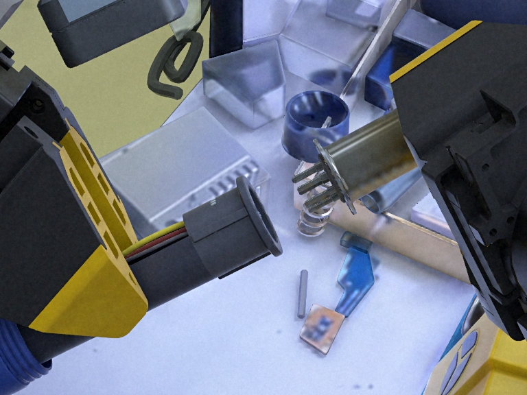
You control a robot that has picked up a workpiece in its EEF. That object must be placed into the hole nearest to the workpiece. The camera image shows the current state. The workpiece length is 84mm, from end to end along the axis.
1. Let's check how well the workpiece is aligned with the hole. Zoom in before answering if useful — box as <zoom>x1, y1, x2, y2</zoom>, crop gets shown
<zoom>220, 40, 450, 270</zoom>
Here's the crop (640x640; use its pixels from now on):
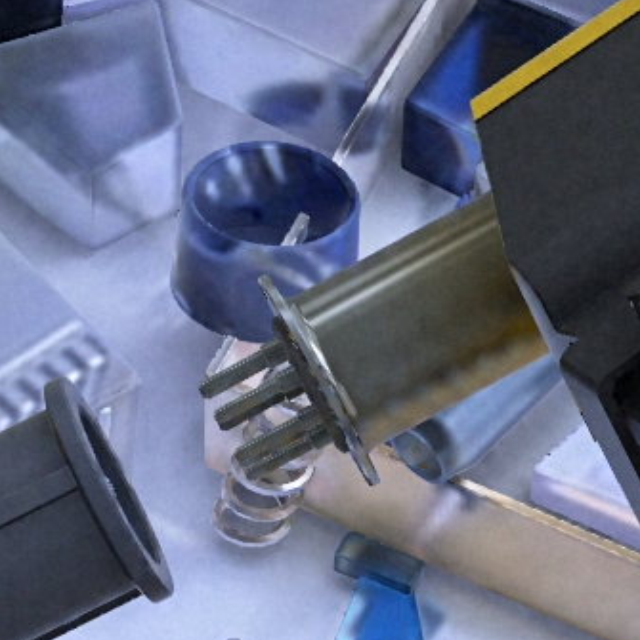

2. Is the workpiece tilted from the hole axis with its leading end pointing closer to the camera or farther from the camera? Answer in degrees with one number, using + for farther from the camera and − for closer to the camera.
-4

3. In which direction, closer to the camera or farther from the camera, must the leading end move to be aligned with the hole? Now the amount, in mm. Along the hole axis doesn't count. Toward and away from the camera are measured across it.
Hard to tell from this view: somewhere between 3 mm closer and 8 mm farther. I'd look again from closer, or from another side.

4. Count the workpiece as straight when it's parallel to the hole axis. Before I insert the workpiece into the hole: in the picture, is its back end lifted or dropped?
Lifted

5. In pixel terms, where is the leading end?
[222, 432]

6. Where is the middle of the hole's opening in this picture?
[118, 484]

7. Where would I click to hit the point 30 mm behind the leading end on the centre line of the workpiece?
[440, 314]

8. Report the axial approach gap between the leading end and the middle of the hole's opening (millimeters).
14 mm

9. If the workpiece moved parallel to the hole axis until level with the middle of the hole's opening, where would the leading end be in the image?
[118, 484]

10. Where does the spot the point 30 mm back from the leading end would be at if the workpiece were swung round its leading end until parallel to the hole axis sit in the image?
[445, 321]
